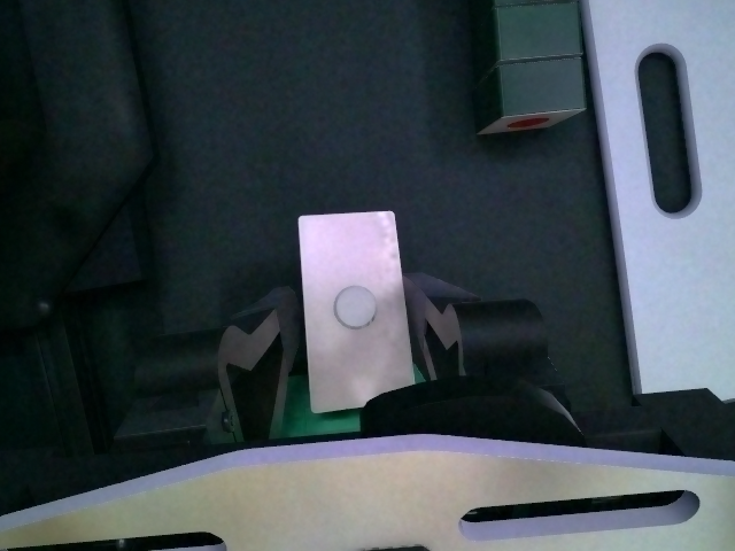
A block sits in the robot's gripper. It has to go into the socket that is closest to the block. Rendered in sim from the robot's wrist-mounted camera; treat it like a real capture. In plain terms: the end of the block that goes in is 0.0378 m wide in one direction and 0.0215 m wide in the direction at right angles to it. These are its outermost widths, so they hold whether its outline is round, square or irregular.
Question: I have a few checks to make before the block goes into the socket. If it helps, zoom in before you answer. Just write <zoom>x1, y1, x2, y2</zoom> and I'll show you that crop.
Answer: <zoom>150, 150, 520, 520</zoom>
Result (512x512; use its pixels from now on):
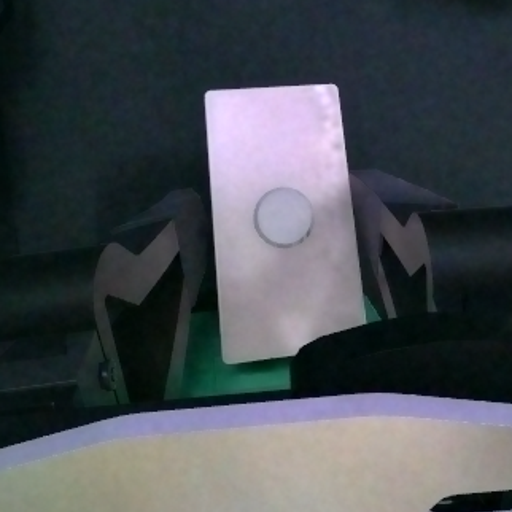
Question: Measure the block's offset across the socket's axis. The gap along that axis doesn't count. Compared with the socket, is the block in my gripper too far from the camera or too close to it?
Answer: It's too far from the camera.
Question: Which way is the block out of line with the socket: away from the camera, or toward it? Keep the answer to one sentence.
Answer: It is out of line away from the camera.
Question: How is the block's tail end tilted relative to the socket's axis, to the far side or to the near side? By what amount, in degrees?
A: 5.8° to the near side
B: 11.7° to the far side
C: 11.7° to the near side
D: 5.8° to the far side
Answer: B
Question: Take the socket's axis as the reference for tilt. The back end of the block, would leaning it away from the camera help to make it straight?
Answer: No
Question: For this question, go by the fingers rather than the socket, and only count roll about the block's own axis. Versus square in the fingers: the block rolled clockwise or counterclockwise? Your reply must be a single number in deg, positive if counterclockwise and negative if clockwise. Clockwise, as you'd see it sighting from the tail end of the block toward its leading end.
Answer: 6.9
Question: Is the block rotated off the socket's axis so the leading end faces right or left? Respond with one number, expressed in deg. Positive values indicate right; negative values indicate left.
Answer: -0.9
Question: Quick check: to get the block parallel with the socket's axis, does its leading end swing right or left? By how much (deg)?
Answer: Right, 0.9°
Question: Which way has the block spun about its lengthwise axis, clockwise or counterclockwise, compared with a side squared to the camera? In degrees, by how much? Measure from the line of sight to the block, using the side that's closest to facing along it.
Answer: Counterclockwise, 4.9°
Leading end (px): [291, 353]
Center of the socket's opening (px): [290, 365]
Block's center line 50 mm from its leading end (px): [276, 169]
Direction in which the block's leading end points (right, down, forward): [0.08, 0.99, -0.13]
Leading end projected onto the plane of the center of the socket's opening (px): [292, 361]
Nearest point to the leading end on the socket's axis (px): [289, 356]
